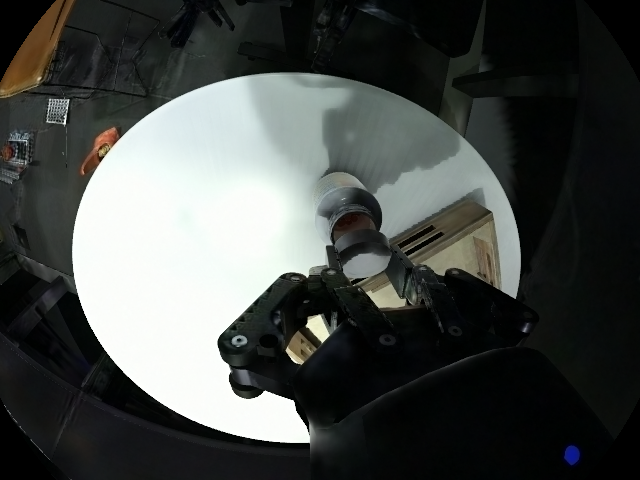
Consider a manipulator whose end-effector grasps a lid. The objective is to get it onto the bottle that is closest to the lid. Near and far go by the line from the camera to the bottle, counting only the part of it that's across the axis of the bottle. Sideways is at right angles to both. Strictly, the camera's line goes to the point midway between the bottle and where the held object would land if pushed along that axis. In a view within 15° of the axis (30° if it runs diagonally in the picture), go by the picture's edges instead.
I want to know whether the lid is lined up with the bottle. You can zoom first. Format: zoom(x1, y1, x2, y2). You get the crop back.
zoom(290, 180, 390, 280)
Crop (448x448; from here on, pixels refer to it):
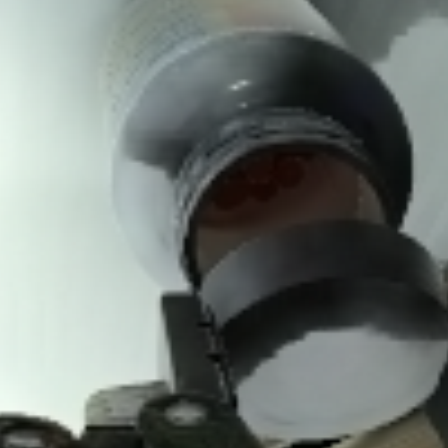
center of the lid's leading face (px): (319, 310)
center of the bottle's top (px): (292, 242)
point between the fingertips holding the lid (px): (316, 350)
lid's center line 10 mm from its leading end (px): (329, 360)
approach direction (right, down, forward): [-0.06, -0.44, 0.90]
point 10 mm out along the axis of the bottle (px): (304, 270)
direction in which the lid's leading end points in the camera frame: [-0.04, -0.72, 0.69]
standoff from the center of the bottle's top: 10 mm
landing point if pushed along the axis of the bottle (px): (306, 282)
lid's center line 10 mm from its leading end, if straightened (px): (332, 342)
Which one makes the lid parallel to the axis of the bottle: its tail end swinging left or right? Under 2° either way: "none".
right
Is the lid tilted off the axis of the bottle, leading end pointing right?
yes
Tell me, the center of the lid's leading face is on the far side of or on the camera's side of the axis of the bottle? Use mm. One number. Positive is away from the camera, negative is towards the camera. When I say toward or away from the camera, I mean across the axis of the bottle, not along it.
8
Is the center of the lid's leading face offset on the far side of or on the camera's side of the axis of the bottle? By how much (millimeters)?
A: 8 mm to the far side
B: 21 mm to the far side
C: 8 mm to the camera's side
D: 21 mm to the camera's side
A
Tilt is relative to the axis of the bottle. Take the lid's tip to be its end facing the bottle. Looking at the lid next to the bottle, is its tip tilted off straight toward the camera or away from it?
Its tip is tilted off toward the camera.
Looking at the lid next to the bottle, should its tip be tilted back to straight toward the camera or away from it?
Its tip should be tilted back away from the camera.
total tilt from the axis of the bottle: 20°
